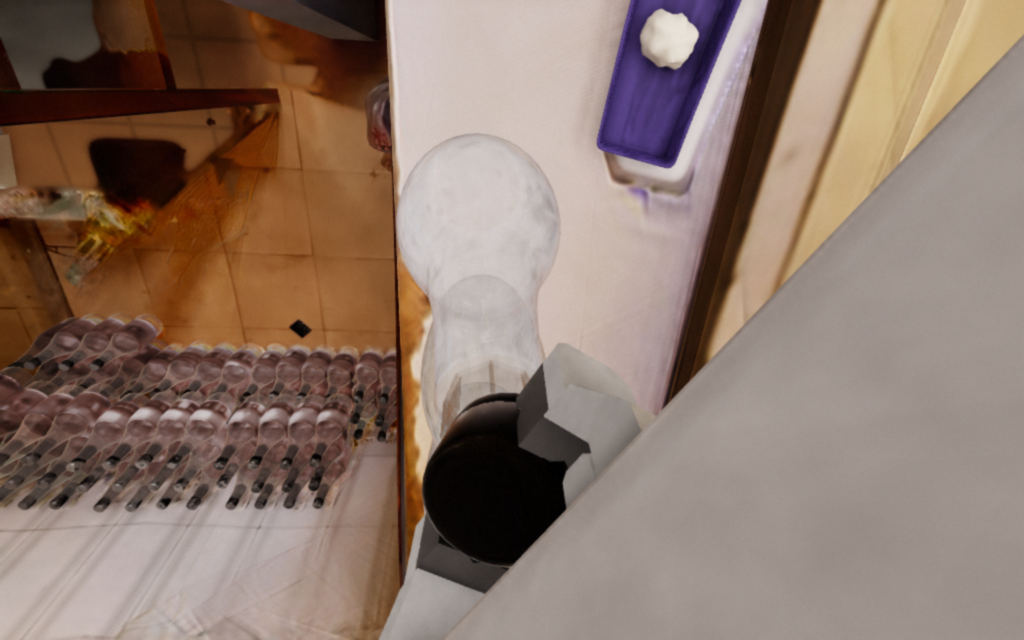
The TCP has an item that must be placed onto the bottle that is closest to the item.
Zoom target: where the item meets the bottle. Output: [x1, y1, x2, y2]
[370, 370, 640, 640]
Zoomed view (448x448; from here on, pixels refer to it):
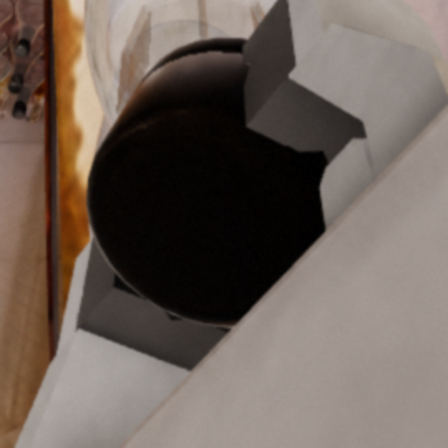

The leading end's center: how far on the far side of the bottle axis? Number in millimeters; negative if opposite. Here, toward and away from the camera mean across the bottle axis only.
0

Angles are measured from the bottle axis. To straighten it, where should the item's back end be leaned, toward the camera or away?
It should be leaned away from the camera.

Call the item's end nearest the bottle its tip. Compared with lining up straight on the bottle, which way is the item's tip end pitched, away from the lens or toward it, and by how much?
Away from the lens, 11°

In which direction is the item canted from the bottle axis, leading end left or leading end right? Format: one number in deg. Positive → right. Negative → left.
16

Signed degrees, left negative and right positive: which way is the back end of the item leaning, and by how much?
-16°

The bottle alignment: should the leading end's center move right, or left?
Left

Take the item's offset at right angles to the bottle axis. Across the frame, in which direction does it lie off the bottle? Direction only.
right

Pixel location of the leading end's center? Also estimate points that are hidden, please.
(238, 137)

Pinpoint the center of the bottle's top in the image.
(205, 108)

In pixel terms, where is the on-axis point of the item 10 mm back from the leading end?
(221, 184)

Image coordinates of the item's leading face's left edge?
(131, 131)

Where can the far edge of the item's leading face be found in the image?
(240, 231)

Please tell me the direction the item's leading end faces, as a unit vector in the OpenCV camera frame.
[0.21, -0.29, 0.93]

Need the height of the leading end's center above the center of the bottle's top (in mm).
7

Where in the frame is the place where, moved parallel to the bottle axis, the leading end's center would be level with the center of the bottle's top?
(234, 104)
